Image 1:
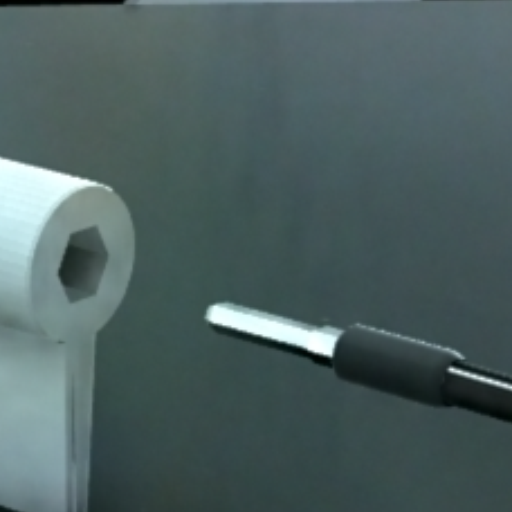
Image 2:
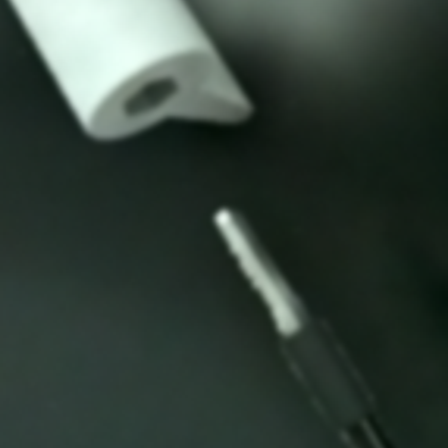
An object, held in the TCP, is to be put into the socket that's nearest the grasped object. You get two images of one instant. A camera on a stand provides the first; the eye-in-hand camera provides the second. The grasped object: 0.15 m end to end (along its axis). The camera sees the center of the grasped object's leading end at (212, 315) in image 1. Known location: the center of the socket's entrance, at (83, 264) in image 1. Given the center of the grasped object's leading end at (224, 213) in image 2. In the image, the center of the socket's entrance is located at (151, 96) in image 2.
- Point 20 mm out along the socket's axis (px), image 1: (206, 298)
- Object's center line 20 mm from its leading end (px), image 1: (343, 351)
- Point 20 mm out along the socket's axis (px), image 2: (218, 204)
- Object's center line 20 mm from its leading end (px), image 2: (296, 329)
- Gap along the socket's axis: 21.3 mm
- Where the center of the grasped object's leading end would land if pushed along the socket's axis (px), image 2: (154, 99)
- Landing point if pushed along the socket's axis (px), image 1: (80, 278)

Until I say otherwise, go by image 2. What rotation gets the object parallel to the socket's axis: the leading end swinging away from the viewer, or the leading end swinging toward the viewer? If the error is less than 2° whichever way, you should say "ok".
ok
